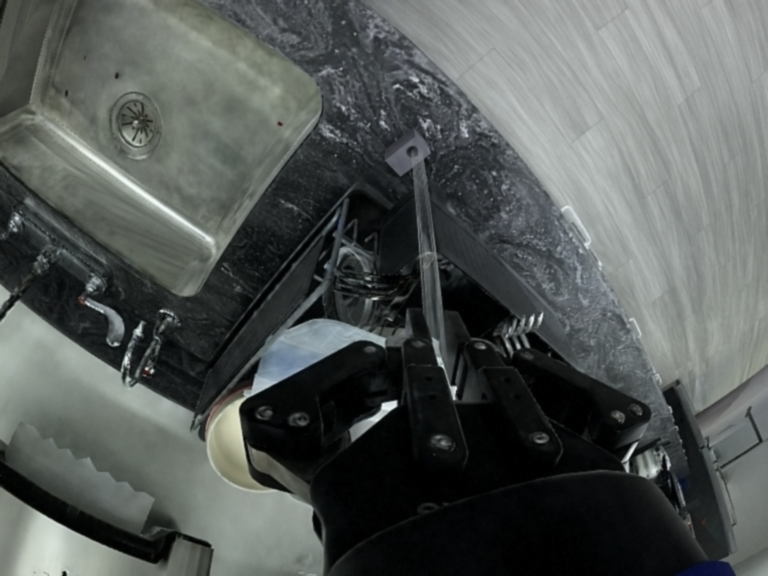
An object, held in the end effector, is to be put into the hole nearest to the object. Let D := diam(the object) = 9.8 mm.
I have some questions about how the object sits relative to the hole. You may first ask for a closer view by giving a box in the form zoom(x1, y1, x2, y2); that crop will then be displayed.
zoom(370, 100, 470, 200)
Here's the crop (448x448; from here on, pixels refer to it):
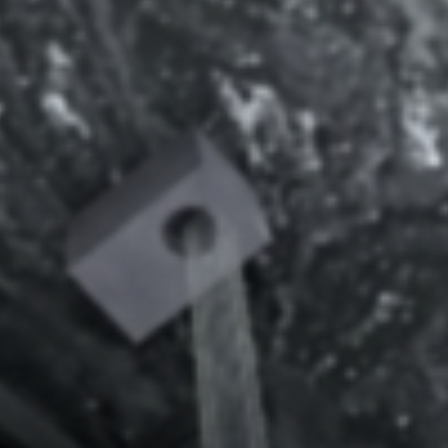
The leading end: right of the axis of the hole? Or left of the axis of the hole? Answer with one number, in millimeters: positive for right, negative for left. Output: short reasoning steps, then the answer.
Leading end at (210, 233), hole at (190, 232)
Gap along the axis ≈ 2.5 mm
Pushed straight in, it lands at (209, 229)
Its miss has a component of 19.3 px right
Scale that way ≈ 4.94 px/mm
Offset = 19.3 / 4.94 = 3.9 mm
So: +3.9
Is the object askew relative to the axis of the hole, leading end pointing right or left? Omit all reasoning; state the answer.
right
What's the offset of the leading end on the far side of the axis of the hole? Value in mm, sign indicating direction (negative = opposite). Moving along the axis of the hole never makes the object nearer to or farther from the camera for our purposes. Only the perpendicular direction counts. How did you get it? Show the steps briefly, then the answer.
Leading end at (210, 233), hole at (190, 232)
Gap along the axis ≈ 2.5 mm
Pushed straight in, it lands at (209, 229)
Its miss has a component of 0.2 px towards the camera
Scale that way ≈ 4.57 px/mm
Offset = 0.2 / 4.57 = 0.0 mm
So: 0.0
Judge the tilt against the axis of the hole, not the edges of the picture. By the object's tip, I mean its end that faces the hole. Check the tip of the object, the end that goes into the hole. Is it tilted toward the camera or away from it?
Toward the camera
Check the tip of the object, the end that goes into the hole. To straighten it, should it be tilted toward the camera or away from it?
Away from it
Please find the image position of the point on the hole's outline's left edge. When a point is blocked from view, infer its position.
(162, 236)
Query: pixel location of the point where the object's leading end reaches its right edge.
(234, 229)
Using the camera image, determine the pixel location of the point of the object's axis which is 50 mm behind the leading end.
(224, 356)
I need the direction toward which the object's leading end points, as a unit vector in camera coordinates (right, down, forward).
[0.03, -0.75, 0.66]
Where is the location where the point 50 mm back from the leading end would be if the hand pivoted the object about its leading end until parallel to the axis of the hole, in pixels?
(227, 327)
